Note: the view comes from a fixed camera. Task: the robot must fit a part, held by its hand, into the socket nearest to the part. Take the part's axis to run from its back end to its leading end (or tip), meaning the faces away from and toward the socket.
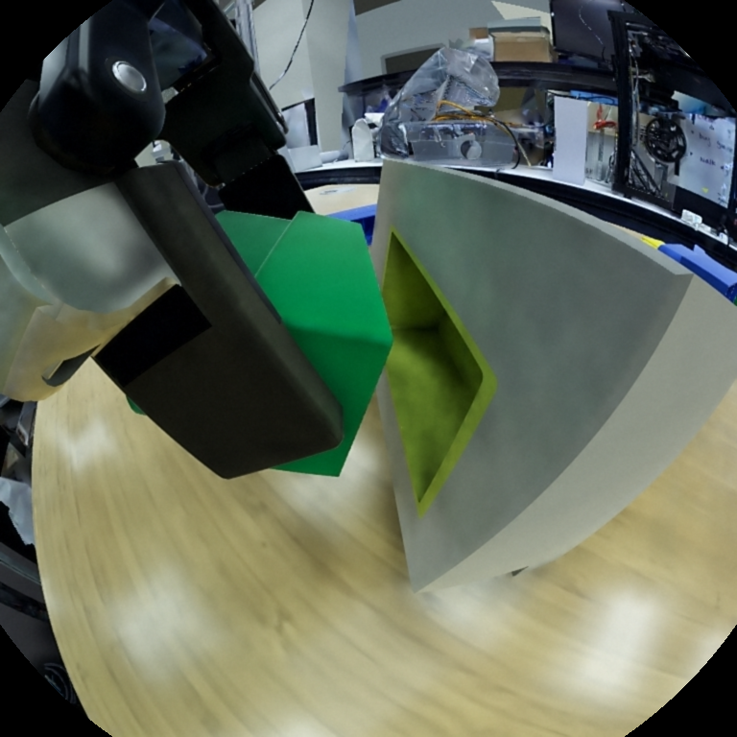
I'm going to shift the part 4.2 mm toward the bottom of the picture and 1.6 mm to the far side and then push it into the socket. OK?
Not yet. Tilt the part's back end 9° toward the bottom of the picture and 4° to the far side, pivoting on its leading end. Then make that move, and guide it straight in.
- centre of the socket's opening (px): (405, 339)
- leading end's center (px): (351, 318)
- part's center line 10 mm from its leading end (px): (308, 310)
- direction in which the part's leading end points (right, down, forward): [0.96, 0.16, 0.24]
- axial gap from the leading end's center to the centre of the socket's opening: 13.2 mm
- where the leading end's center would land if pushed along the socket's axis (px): (407, 321)
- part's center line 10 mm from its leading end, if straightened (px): (307, 317)
